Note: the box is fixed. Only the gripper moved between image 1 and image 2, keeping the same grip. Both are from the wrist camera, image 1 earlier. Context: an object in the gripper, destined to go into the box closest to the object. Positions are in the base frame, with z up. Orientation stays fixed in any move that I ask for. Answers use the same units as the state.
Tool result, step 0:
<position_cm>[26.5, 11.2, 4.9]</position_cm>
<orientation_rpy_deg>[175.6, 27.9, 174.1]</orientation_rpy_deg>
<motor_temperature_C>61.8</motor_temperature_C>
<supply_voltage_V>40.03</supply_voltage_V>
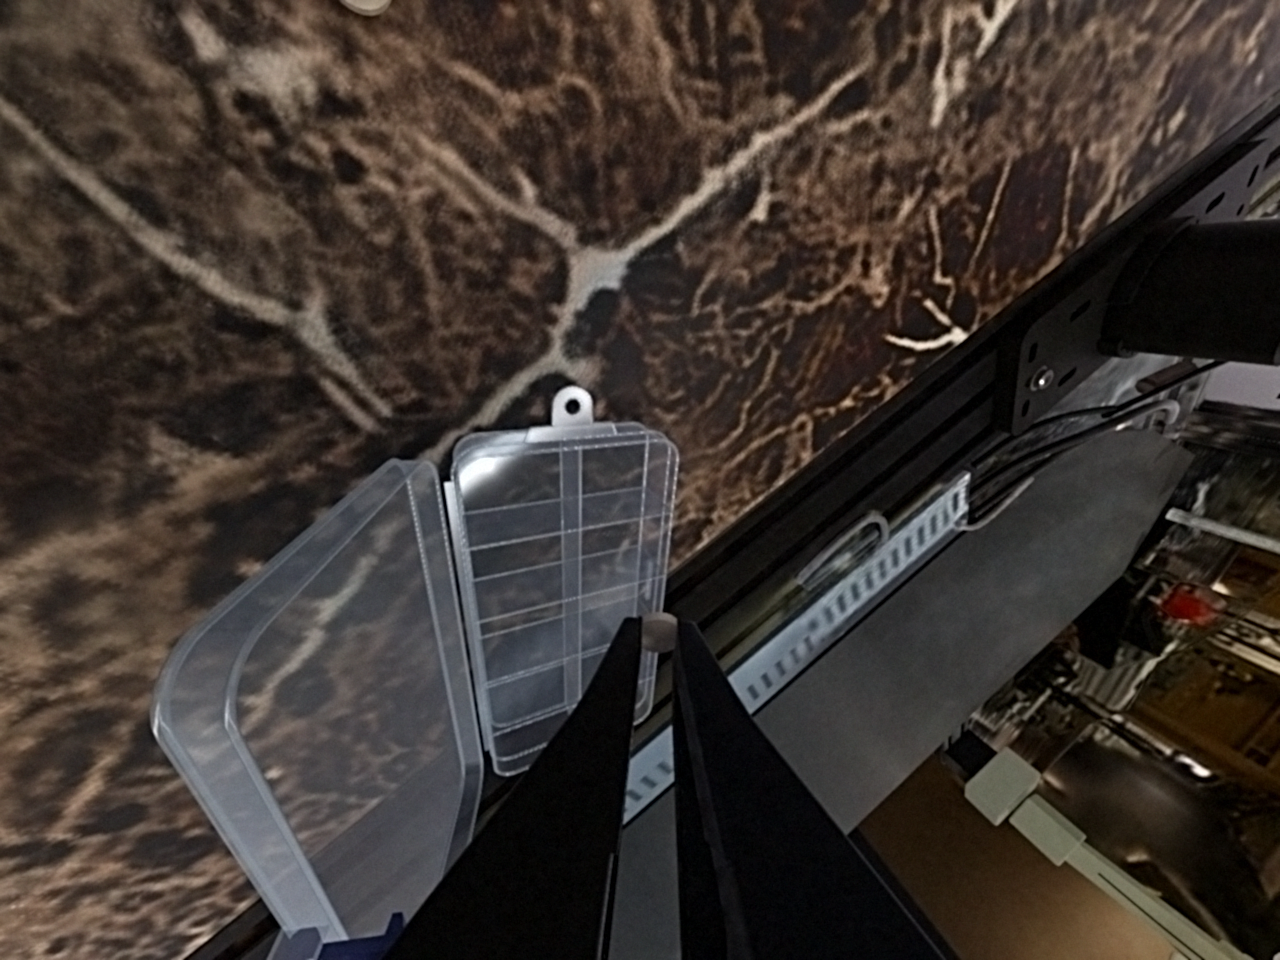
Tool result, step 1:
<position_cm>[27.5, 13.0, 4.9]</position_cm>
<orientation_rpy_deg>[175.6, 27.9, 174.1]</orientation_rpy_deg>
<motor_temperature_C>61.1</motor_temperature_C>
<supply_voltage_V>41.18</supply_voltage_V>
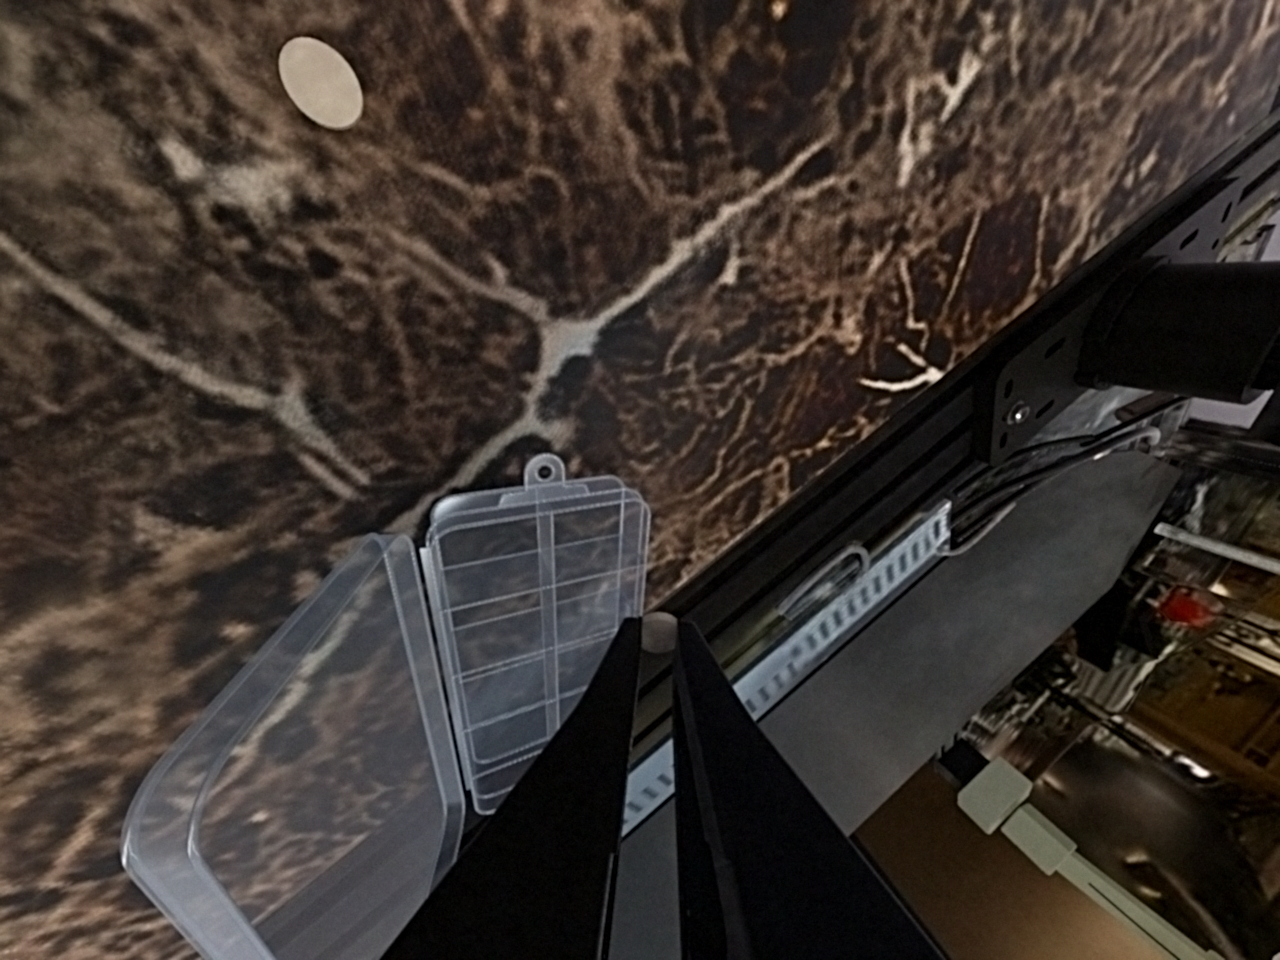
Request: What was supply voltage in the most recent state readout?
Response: 41.18 V
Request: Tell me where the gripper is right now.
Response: [27.5, 13.0, 4.9]
